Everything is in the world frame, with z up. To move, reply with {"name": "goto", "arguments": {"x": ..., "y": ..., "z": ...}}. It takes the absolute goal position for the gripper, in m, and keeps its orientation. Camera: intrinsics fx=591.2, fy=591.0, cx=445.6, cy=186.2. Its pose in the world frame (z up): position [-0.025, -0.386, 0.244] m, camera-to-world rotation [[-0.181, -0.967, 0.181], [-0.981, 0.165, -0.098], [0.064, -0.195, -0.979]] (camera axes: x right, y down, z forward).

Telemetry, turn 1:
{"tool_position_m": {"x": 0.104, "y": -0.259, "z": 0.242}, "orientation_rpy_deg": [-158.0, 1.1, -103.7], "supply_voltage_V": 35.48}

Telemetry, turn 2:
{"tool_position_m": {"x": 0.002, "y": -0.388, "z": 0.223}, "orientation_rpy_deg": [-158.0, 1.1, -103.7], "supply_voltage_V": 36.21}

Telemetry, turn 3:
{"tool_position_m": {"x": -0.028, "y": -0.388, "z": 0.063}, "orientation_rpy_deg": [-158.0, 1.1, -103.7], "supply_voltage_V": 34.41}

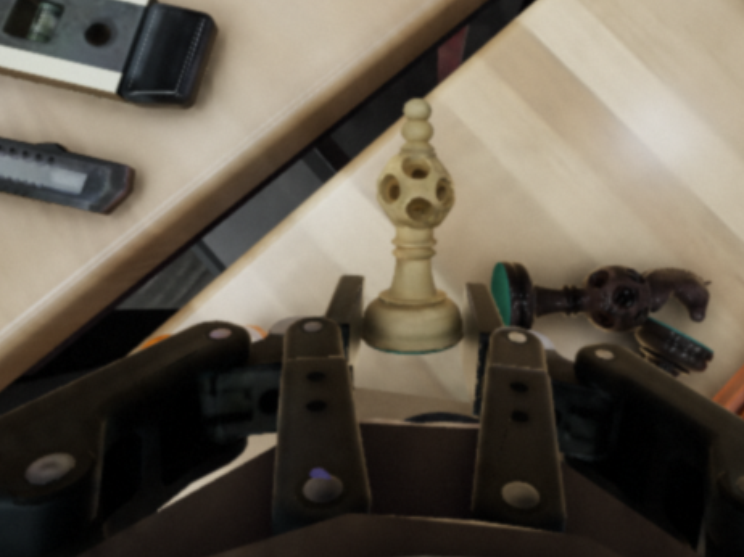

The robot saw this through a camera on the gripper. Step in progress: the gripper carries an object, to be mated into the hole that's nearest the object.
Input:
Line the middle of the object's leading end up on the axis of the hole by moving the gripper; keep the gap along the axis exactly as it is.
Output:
{"name": "goto", "arguments": {"x": -0.030, "y": -0.397, "z": 0.065}}
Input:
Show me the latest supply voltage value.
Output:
34.41 V
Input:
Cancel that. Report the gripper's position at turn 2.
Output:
{"x": 0.002, "y": -0.388, "z": 0.223}
